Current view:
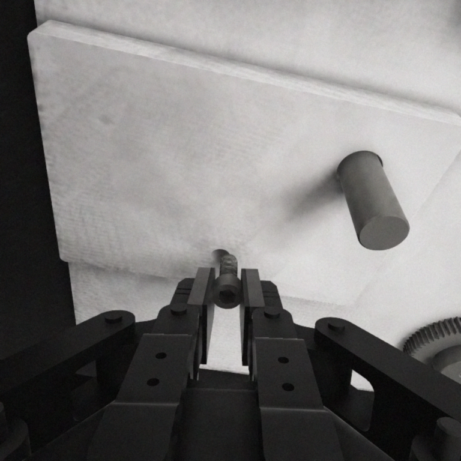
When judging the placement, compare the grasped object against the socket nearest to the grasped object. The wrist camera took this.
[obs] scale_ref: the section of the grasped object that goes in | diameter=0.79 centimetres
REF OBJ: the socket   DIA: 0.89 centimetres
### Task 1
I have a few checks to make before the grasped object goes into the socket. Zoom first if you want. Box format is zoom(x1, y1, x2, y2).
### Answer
zoom(170, 220, 280, 330)
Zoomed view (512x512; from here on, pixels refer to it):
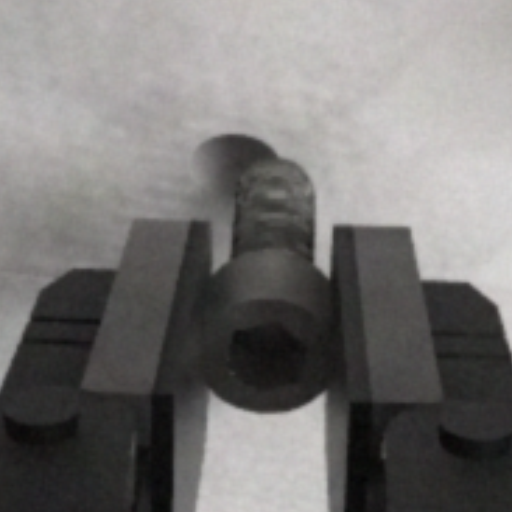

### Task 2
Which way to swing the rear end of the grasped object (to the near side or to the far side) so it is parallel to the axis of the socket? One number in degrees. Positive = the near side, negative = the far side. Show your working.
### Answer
Leading end at (276, 192)
20 mm back along its center line: (269, 306)
If it were straight, that would be at (267, 351)
The difference has a component of 38.8 px to the near side
At about 6.96 px/mm, that's 38.8 / 6.96 = 5.6 mm
Its rear end leans asin(5.6 / 20) = 16° that way, so its leading end points to the far side
Answer: -16
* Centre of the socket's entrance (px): (235, 167)
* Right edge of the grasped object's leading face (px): (316, 194)
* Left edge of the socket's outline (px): (190, 164)
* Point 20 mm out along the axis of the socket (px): (222, 322)
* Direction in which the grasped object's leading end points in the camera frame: [0.03, -0.44, 0.90]
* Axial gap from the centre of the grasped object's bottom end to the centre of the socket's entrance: 2.8 mm
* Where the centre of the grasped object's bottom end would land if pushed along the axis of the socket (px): (277, 171)
